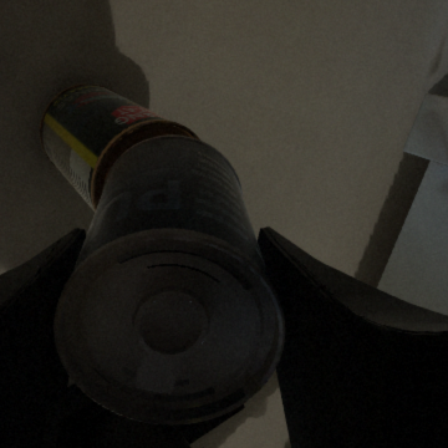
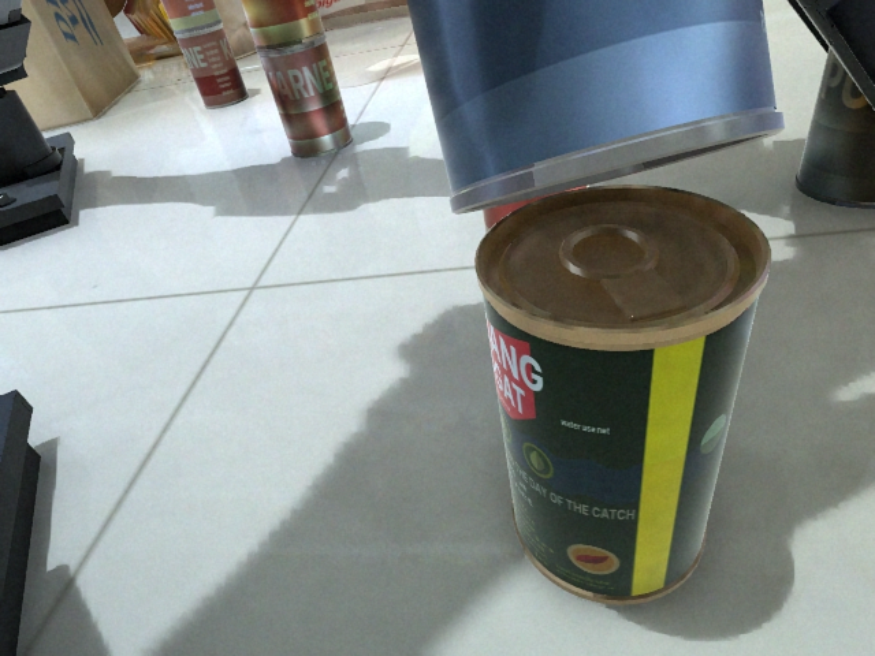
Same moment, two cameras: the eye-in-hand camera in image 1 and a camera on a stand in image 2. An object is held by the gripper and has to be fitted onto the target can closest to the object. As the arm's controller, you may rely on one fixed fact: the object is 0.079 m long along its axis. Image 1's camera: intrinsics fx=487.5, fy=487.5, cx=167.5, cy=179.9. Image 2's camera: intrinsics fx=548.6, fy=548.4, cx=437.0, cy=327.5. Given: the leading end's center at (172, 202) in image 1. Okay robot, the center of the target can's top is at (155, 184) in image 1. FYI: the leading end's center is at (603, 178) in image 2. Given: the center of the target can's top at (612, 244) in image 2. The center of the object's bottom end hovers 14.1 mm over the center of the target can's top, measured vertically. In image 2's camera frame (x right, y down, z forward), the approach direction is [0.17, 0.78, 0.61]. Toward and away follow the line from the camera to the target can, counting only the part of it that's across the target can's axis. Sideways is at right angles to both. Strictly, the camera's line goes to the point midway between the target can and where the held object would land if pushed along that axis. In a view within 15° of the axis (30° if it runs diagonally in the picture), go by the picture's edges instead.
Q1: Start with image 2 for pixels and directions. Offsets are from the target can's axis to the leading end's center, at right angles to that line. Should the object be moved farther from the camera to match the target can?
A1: Yes

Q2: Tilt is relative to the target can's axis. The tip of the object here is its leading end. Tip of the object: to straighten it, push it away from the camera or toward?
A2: Away

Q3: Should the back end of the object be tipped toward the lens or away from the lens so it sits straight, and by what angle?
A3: Toward the lens, 26°
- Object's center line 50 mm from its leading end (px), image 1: (170, 270)
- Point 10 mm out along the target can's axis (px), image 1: (166, 193)
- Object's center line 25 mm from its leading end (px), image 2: (575, 26)
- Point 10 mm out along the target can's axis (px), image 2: (613, 195)
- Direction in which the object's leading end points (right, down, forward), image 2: [0.23, 0.96, 0.16]
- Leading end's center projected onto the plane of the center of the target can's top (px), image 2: (602, 248)
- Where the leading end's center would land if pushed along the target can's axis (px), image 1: (156, 189)
